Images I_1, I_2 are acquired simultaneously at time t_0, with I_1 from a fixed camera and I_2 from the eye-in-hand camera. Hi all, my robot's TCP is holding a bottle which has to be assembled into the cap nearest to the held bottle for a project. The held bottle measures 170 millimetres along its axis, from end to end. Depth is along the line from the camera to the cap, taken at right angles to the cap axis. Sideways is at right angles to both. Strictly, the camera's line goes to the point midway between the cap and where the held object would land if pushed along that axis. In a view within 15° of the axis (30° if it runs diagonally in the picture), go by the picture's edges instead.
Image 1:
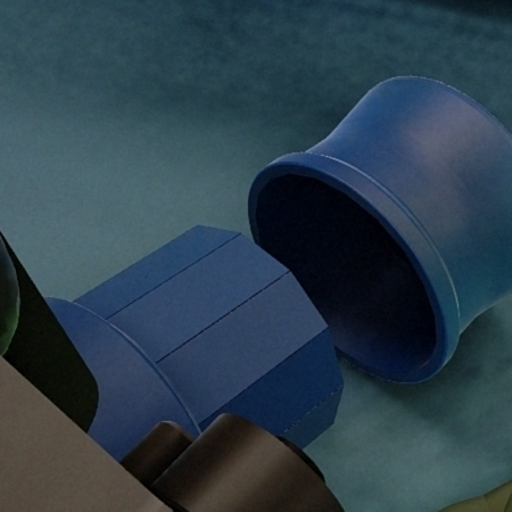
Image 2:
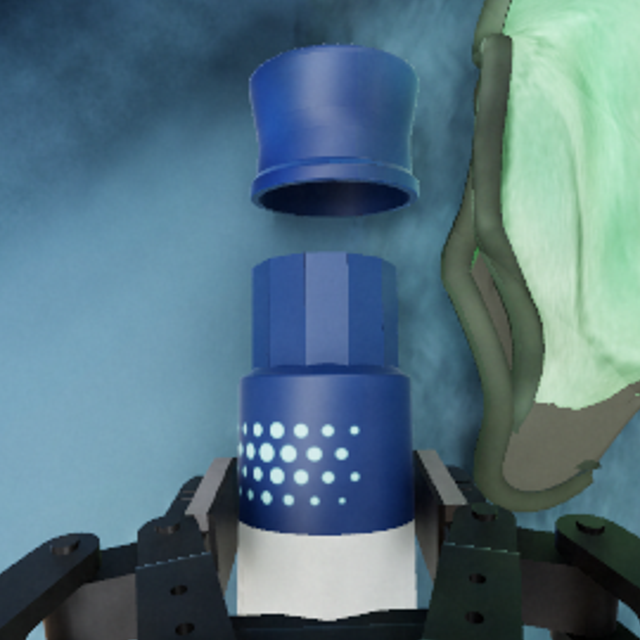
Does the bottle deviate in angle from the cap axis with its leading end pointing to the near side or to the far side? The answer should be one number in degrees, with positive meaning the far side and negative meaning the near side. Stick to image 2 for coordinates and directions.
8
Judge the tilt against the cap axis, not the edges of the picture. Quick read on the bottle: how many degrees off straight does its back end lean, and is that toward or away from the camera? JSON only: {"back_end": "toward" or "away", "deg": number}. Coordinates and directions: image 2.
{"back_end": "toward", "deg": 8}
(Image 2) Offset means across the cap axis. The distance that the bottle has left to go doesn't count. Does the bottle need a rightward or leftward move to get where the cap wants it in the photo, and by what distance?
Rightward, 3 mm
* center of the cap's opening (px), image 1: (342, 277)
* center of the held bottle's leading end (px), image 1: (251, 333)
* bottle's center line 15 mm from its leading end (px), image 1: (187, 379)
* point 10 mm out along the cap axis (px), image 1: (304, 309)
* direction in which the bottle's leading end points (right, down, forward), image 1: [0.61, -0.45, 0.65]
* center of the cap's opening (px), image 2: (334, 201)
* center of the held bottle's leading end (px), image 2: (324, 271)
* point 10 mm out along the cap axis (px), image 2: (334, 236)
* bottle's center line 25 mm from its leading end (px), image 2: (324, 357)
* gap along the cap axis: 20 mm
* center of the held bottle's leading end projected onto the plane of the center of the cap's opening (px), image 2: (323, 201)
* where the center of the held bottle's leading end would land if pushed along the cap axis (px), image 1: (330, 267)
